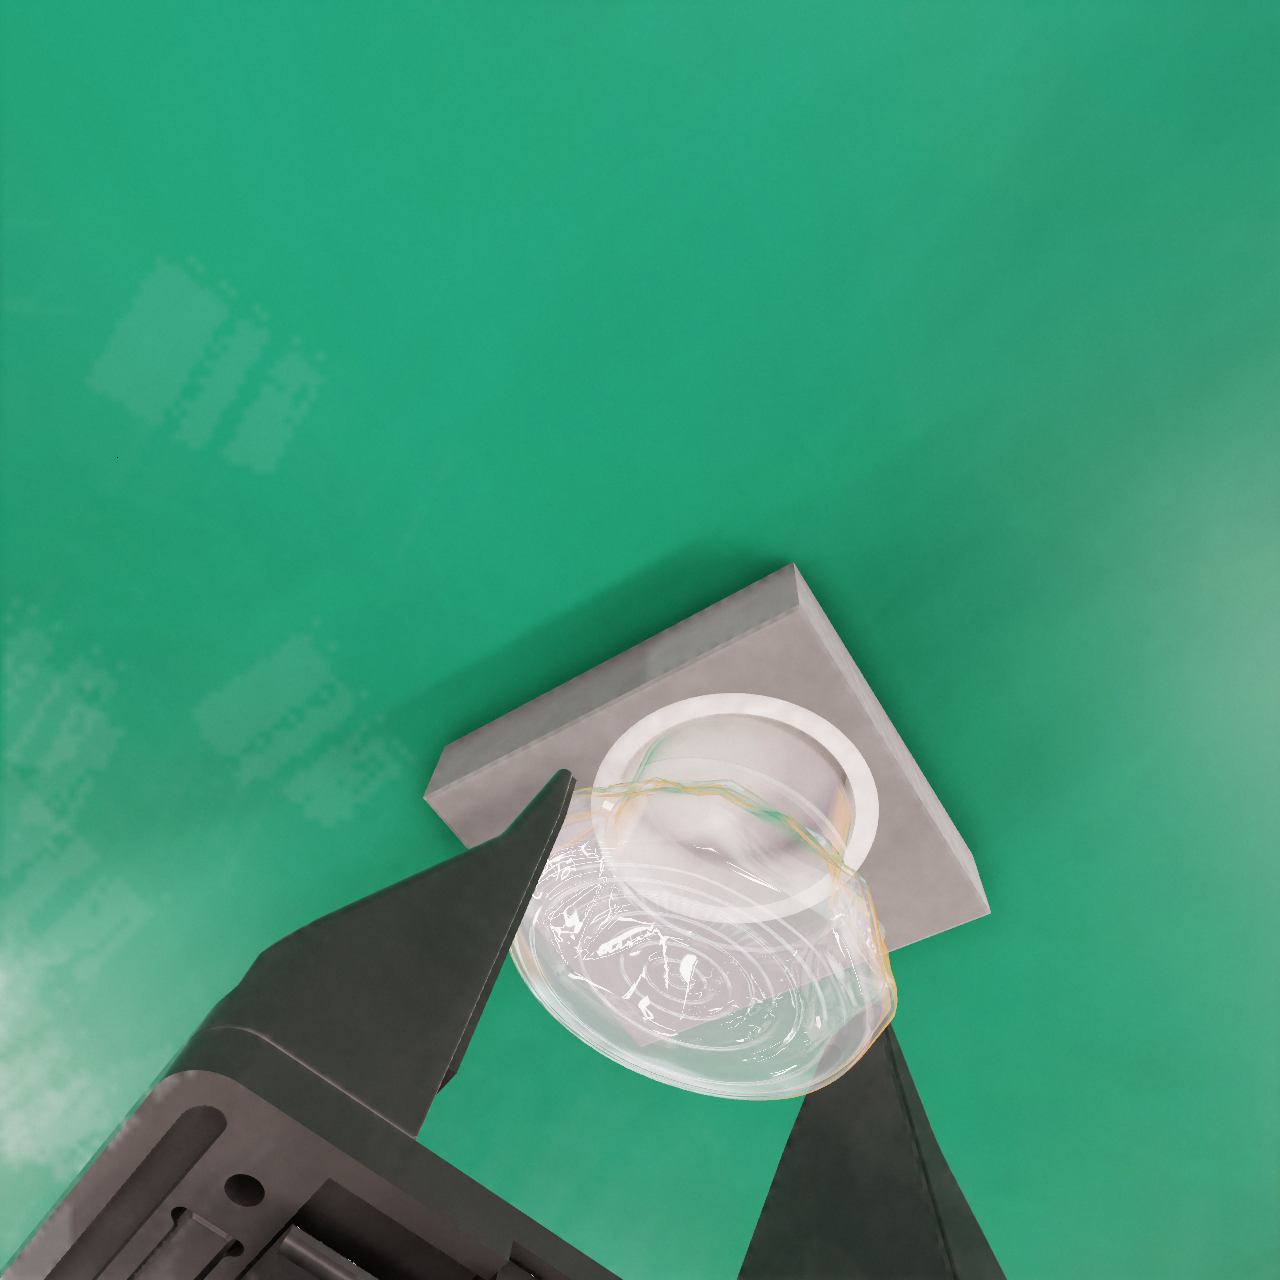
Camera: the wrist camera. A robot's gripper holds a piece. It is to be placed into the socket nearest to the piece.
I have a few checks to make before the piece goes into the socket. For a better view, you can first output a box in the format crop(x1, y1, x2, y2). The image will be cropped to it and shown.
crop(520, 520, 1160, 1160)
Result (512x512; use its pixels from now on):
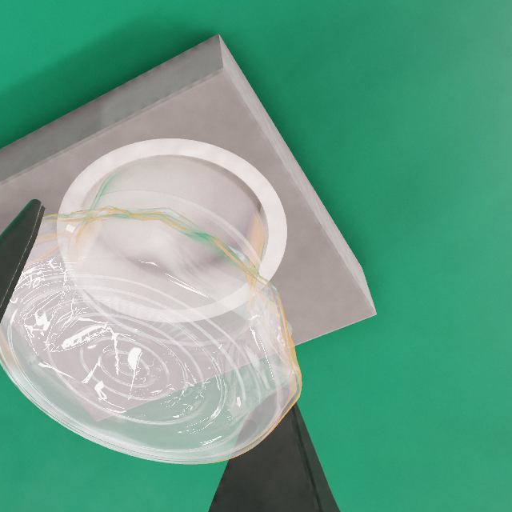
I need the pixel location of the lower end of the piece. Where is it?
[177, 226]
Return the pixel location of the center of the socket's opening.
[170, 236]
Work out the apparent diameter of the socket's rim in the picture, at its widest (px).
194 px
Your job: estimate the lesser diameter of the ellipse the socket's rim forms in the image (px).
155 px
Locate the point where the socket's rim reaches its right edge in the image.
[268, 236]
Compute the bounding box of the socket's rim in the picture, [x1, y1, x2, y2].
[74, 154, 268, 309]
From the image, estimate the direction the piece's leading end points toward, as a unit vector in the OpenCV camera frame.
[0.32, -0.56, 0.77]
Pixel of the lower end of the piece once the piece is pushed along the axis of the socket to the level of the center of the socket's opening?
[177, 202]
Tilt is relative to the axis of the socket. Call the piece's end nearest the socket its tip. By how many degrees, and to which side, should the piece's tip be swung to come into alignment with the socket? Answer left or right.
15 degrees, left
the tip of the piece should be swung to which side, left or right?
left
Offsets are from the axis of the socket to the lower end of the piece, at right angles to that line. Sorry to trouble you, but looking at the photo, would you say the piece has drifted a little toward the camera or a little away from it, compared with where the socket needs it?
toward
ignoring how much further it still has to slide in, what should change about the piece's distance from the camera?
make it farther
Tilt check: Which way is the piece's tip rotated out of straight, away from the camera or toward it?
The tip is rotated 7° toward the camera.
